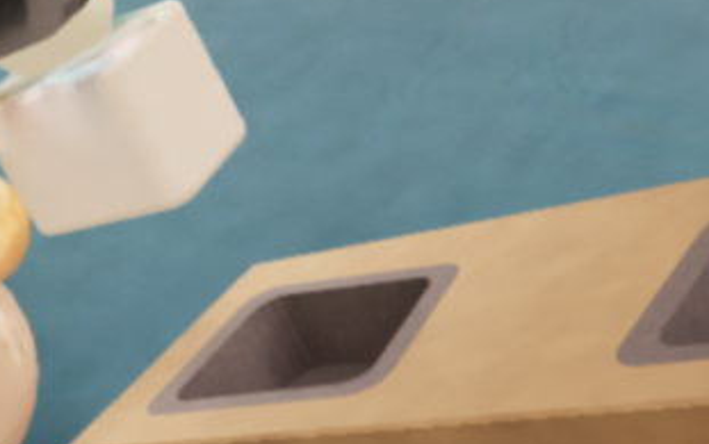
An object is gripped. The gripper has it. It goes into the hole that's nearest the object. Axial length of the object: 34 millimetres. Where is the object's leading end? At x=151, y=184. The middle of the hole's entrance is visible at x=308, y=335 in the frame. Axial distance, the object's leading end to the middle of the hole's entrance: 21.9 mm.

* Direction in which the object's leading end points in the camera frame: [0.50, 0.80, 0.33]
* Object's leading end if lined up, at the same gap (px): x=226, y=182
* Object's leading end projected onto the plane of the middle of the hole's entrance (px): x=228, y=325
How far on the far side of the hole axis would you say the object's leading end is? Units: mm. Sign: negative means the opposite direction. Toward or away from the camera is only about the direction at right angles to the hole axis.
+17.4
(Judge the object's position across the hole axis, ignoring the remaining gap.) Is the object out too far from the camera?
Yes
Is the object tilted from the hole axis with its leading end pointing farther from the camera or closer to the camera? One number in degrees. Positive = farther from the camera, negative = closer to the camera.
+1
